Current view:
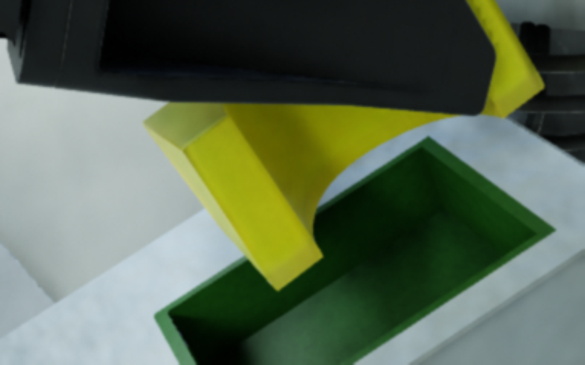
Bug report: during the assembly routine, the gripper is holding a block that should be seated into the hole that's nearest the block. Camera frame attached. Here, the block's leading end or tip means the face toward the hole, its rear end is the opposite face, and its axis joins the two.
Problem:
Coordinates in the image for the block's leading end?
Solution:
[371, 166]
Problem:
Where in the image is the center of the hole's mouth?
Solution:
[337, 275]
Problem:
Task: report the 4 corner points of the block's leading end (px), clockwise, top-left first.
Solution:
[221, 233], [448, 61], [546, 88], [278, 293]
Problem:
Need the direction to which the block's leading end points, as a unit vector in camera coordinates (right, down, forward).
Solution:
[0.56, 0.79, 0.24]
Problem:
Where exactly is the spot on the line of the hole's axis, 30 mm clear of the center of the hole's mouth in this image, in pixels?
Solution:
[284, 167]
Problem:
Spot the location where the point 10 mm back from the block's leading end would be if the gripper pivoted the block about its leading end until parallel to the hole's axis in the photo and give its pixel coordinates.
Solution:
[356, 129]
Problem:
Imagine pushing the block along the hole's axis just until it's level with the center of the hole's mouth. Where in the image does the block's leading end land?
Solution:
[389, 208]
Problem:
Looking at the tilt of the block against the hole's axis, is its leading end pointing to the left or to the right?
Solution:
Right
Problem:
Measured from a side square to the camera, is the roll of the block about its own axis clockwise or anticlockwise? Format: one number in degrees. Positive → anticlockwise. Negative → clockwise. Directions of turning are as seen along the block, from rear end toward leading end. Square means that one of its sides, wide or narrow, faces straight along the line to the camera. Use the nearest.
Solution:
16
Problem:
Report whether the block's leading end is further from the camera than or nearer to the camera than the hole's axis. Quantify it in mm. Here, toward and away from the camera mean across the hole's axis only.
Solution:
12 mm further
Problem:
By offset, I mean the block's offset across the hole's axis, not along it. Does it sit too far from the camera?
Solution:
Yes.
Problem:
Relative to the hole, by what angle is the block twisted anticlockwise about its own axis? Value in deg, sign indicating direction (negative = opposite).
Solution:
2
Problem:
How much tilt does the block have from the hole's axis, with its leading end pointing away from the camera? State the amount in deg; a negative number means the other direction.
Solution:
-13
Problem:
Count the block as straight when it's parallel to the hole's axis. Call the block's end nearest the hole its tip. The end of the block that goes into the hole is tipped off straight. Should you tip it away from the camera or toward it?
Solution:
away
